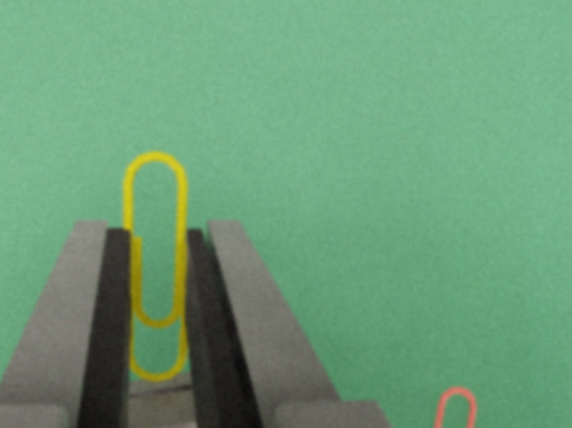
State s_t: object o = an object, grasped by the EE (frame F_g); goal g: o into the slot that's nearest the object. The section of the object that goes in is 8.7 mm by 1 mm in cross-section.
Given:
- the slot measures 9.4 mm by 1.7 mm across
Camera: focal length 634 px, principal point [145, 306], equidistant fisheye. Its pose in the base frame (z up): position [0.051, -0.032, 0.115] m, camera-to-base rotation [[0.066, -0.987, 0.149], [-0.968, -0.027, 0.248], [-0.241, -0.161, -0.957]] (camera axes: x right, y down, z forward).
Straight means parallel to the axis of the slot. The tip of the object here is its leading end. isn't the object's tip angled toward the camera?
no
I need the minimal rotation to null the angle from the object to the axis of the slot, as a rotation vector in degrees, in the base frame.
[-9, 3, 13]
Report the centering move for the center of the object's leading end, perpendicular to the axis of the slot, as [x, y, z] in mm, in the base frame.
[-0.2, -0.4, 0.5]
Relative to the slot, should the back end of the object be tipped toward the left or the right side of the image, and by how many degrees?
Toward the left side, 13.5 degrees
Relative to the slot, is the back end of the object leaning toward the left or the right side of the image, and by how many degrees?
Toward the right side, 13.5 degrees
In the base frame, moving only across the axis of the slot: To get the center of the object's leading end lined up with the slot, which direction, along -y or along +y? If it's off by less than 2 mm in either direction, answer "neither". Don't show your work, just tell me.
neither
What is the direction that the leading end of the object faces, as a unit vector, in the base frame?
[-0.81, 0.10, -0.58]
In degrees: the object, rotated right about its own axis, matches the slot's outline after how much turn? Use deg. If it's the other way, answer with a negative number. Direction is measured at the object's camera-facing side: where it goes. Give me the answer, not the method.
-4.3
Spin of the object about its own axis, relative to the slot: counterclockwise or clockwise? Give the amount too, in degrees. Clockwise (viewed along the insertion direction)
counterclockwise, 4.3 degrees
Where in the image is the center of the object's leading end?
[155, 381]
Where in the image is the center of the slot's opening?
[159, 391]
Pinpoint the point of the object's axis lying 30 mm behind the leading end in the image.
[159, 173]
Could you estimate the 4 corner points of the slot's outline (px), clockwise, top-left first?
[129, 393], [192, 383], [191, 389], [127, 399]
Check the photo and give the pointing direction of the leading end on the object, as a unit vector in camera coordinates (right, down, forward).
[-0.01, 0.89, 0.46]
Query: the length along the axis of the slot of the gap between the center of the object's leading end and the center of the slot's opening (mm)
1.4 mm
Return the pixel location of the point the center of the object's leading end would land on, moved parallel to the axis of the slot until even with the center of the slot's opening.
[158, 390]
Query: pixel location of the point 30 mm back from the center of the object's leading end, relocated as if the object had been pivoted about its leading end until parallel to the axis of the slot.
[100, 174]
